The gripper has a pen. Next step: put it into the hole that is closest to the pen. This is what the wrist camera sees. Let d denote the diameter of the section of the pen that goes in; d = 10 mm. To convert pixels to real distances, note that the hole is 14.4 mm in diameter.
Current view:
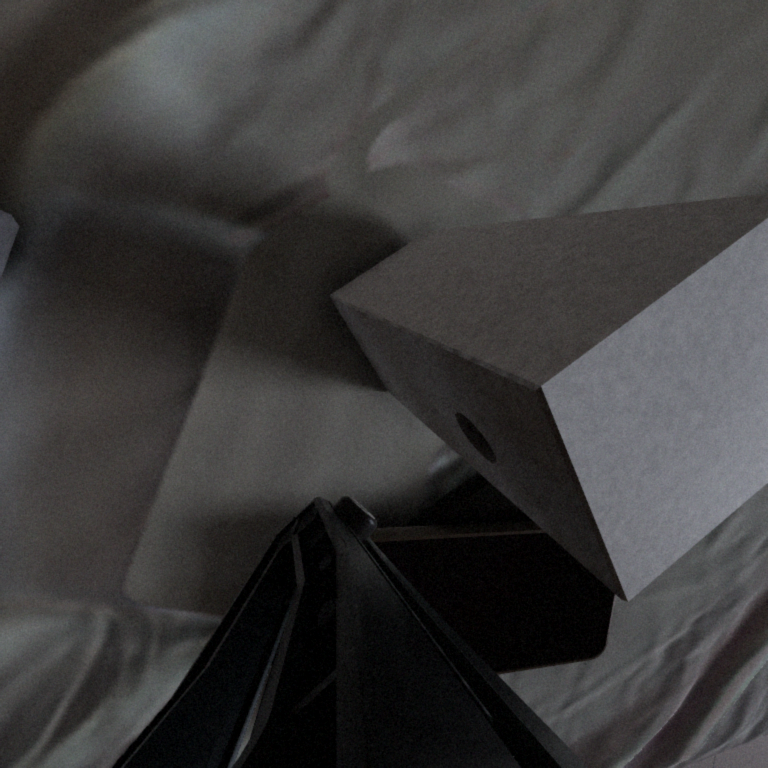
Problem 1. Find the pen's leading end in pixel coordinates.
(362, 507)
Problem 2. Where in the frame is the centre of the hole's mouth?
(475, 437)
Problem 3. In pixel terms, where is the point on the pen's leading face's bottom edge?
(380, 523)
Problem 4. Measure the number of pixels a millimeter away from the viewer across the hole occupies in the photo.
1.0
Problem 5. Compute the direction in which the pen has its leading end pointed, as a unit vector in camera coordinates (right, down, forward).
[0.64, -0.74, 0.18]
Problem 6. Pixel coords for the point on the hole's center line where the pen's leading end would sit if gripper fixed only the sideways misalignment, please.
(369, 516)
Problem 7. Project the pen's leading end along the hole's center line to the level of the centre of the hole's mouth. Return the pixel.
(470, 428)
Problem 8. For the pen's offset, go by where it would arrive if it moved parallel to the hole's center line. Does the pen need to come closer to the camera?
No.
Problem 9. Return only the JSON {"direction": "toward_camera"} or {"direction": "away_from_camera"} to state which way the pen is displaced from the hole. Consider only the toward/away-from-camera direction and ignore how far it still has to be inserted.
{"direction": "toward_camera"}
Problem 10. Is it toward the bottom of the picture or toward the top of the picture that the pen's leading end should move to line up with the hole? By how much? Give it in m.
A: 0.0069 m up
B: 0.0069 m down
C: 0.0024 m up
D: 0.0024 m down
D
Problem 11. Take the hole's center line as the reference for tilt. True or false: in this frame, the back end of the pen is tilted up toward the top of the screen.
False
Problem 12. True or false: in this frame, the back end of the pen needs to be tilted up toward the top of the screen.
True
